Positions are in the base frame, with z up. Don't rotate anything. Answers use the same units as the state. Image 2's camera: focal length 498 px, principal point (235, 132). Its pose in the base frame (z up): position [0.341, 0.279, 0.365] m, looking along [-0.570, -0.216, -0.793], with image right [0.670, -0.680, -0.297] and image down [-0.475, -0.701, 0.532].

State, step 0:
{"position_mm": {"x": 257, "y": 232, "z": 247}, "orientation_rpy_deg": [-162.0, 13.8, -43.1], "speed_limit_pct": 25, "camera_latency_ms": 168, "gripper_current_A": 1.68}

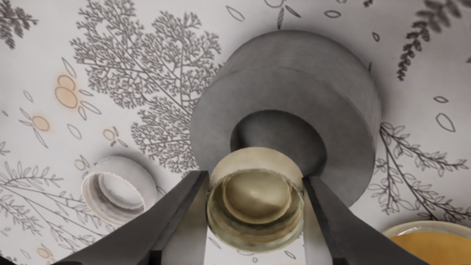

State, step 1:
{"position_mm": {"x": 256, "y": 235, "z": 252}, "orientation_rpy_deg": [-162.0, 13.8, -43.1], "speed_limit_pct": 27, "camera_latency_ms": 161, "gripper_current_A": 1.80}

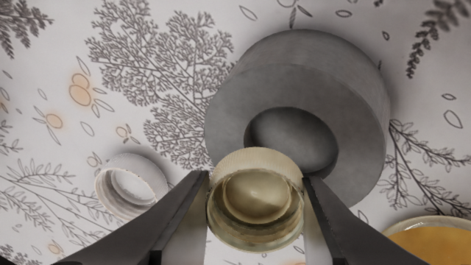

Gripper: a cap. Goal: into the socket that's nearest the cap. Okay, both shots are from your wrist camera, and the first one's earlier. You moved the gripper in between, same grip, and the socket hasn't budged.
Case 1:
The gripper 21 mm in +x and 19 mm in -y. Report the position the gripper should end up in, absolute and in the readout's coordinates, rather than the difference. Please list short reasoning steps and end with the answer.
Now at {"x": 256, "y": 235, "z": 252}
Move by {"x": 21, "y": -19, "z": 0}
x: 256 + 21 = 277
y: 235 - 19 = 216
z: 252 + 0 = 252
So: {"x": 277, "y": 216, "z": 252}
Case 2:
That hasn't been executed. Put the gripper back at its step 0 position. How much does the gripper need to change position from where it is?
{"x": 1, "y": -3, "z": -5}
